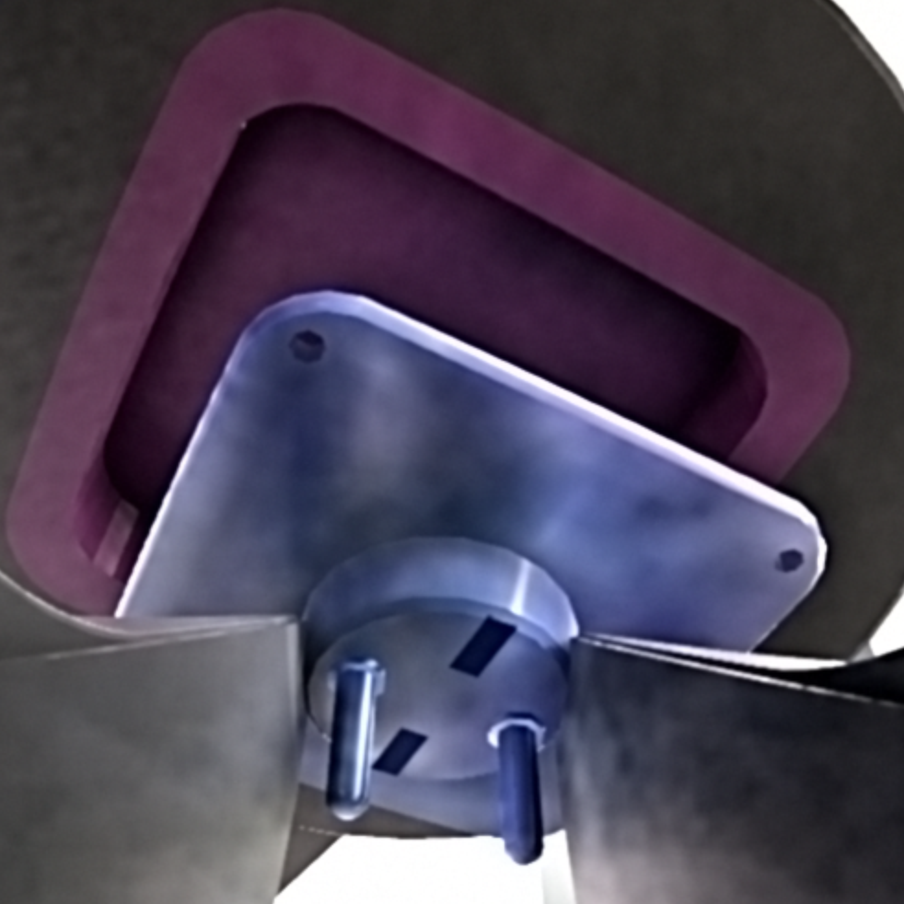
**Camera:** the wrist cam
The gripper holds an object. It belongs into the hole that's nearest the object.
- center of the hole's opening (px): (400, 463)
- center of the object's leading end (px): (439, 619)
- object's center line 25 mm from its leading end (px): (438, 807)
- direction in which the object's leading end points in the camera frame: [-0.08, -0.60, 0.79]
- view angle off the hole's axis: 32°
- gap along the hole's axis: 16.6 mm
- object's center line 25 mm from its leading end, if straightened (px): (436, 791)
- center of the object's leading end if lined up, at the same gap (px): (392, 546)
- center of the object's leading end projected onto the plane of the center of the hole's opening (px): (441, 532)
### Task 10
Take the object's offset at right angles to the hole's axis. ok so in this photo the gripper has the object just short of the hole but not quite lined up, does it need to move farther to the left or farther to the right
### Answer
farther to the left
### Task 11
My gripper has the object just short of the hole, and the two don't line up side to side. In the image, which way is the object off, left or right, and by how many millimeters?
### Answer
Right, 5.5 mm
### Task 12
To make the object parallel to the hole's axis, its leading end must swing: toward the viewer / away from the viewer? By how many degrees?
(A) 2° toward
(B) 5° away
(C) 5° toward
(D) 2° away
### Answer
B
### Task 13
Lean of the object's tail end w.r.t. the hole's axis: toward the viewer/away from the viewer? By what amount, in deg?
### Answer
away, 5°
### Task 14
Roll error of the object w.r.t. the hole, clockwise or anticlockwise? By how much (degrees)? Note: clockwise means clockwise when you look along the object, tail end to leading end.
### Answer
0°
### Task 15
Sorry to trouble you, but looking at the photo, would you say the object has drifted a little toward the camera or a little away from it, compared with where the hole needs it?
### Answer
away
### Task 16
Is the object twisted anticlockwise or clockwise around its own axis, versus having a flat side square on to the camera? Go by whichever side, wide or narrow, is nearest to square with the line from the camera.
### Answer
clockwise
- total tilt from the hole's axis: 5°
